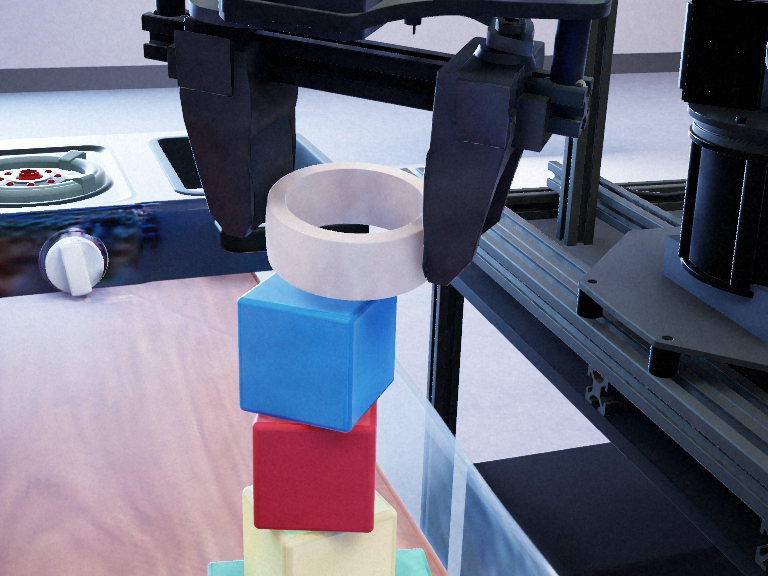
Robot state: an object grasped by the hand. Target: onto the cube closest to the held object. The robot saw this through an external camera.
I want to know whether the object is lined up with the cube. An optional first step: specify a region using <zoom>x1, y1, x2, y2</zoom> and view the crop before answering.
<zoom>150, 20, 580, 450</zoom>
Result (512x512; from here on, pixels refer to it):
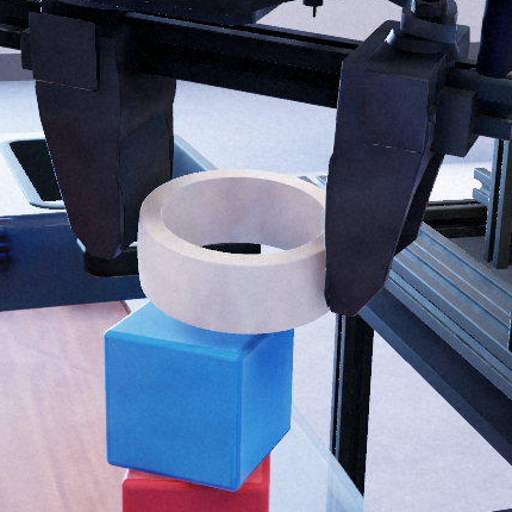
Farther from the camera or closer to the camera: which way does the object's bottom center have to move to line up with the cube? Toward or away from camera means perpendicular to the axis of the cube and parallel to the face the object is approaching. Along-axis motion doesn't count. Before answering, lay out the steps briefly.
Bottom at x=241, y=281, cube at x=202, y=316
Gap along the axis ≈ 6.7 mm
Pushed straight on, it lands at x=240, y=312
Its miss has a component of 4.3 px farther from the camera
Scale that way ≈ 1.79 px/mm
Offset = 4.3 / 1.79 = 2.4 mm
Answer: closer
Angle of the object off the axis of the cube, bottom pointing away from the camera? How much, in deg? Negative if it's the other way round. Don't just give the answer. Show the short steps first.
If it were straight, the object would be seen about 71° from end-on
It's seen about 61° from end-on
Its rear end leans 71 - 61 = 10° closer to the camera, so its bottom points farther from the camera
Answer: 10
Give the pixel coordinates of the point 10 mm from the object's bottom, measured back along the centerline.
x=243, y=235
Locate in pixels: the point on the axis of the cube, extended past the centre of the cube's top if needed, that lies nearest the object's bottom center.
x=202, y=284
